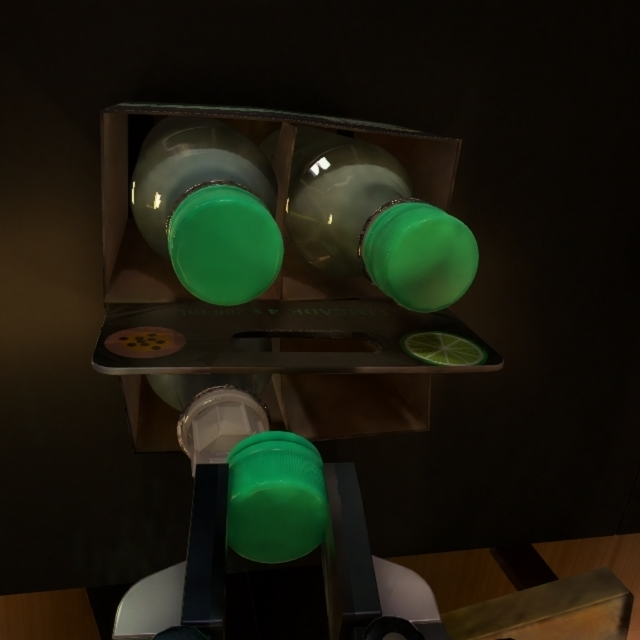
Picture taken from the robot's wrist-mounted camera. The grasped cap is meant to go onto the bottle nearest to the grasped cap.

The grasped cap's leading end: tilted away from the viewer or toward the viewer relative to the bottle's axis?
toward
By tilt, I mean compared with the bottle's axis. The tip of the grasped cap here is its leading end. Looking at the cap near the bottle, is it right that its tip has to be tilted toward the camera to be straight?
No
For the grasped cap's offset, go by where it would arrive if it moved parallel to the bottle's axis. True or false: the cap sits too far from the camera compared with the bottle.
False
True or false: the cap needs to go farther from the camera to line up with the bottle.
True
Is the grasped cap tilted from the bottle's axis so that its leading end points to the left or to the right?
right
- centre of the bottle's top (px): [231, 462]
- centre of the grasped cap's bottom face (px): [273, 470]
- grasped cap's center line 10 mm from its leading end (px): [275, 499]
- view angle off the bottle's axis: 35°
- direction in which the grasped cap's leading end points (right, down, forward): [-0.12, -0.45, 0.88]
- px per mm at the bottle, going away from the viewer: 3.2
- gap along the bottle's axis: 9 mm
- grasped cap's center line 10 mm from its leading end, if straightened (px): [280, 495]
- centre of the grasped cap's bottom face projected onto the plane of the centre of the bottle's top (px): [267, 450]
